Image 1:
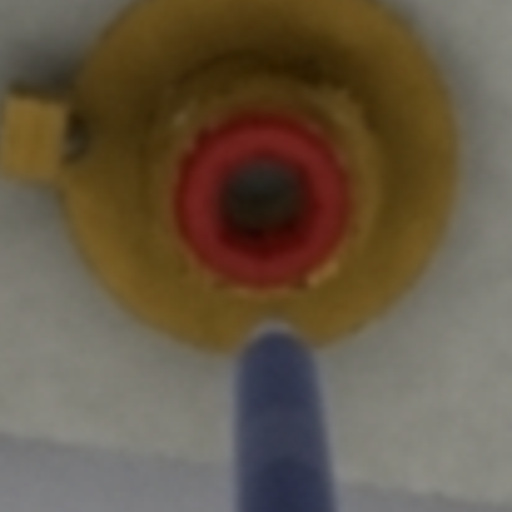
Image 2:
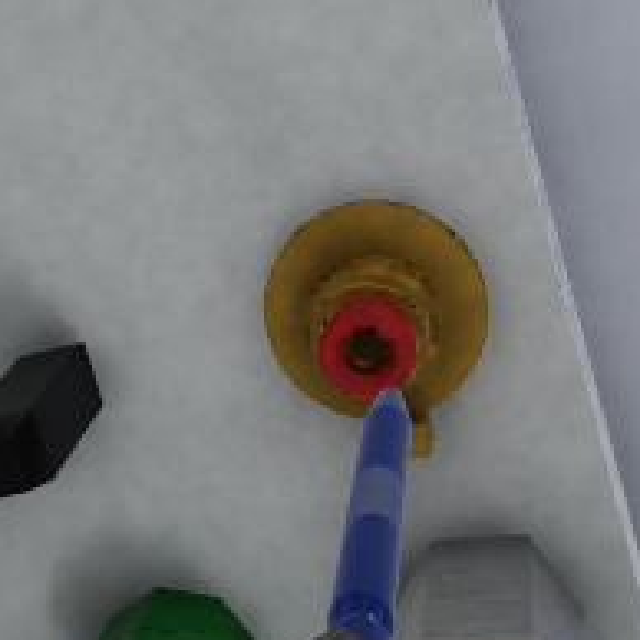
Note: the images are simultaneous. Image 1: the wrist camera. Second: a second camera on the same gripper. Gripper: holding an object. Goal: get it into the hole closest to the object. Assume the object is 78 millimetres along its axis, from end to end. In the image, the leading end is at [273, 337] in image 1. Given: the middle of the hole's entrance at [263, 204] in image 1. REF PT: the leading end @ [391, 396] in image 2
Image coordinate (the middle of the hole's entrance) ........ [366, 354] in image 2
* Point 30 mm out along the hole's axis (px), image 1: [271, 280]
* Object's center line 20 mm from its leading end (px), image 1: [278, 409]
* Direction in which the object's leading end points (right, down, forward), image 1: [-0.02, -0.29, 0.96]
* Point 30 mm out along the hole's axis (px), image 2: [346, 436]
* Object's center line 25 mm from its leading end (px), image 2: [380, 476]
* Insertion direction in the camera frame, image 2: [0.07, -0.14, 0.99]
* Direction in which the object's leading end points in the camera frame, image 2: [0.04, -0.14, 0.99]
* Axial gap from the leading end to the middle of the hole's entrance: 23 mm
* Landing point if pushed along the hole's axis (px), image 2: [402, 338]
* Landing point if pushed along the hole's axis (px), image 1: [267, 274]
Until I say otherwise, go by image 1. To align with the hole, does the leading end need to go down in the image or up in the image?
Up
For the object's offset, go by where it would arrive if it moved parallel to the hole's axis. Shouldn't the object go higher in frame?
Yes
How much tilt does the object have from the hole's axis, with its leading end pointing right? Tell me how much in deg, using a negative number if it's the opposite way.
0
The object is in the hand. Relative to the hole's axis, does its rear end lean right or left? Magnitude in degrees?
0°
